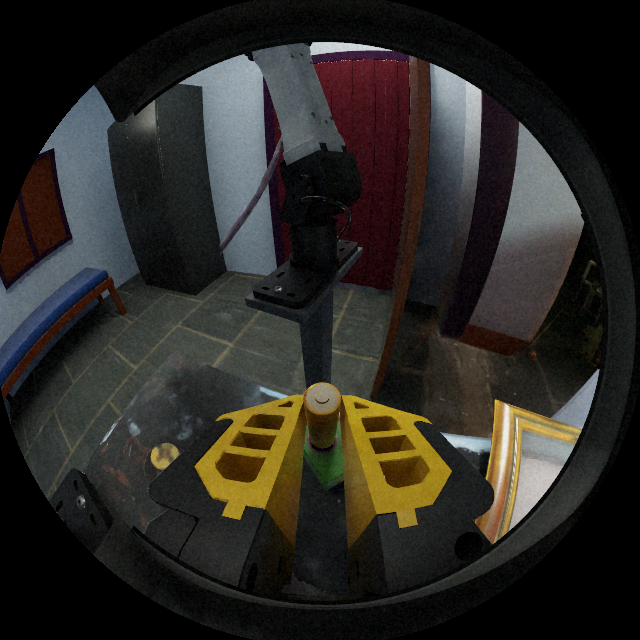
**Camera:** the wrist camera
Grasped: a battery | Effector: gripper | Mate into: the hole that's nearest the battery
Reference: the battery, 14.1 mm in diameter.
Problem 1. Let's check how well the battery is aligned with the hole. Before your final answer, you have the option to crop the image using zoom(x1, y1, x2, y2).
zoom(270, 360, 370, 460)
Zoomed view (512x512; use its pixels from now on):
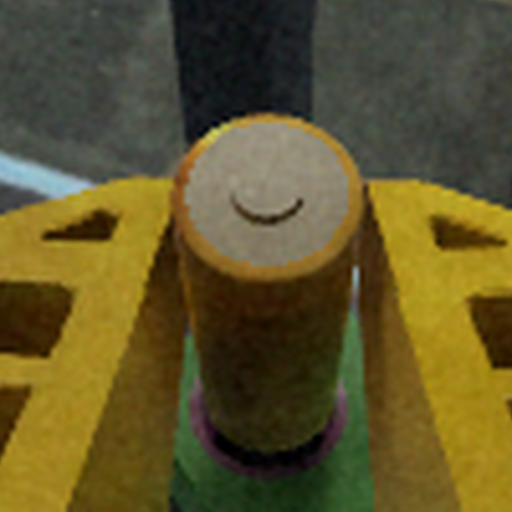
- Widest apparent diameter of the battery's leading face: 130 px
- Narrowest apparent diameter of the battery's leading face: 118 px
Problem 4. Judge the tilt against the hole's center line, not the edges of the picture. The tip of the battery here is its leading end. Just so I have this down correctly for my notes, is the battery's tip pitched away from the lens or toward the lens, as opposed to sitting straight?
Away
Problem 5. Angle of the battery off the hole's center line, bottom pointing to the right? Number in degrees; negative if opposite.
0.0
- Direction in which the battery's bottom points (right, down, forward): [0.01, 0.73, 0.68]
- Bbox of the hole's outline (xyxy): [200, 347, 335, 468]
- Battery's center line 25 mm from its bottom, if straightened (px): [268, 298]
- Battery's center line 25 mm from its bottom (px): [268, 312]
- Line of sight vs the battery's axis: 17.5°
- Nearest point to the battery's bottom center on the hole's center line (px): [267, 393]
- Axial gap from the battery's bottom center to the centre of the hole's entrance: 4 mm
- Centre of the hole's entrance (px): [268, 406]
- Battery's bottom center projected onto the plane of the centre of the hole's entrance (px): [270, 405]
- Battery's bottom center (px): [270, 393]
